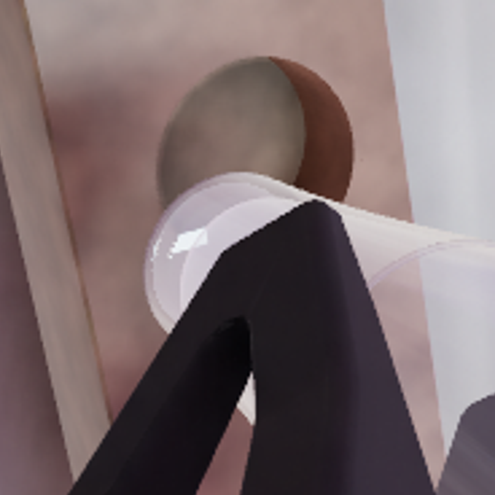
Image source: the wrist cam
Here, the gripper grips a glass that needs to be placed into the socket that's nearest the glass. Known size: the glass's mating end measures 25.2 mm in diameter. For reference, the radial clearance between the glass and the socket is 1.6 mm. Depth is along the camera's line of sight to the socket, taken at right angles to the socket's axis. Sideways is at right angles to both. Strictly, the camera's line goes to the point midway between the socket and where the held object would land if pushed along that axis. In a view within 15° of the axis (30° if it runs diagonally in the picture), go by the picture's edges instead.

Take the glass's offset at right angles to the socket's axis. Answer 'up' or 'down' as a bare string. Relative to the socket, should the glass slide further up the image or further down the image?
up

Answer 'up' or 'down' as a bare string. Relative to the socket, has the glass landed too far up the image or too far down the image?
down
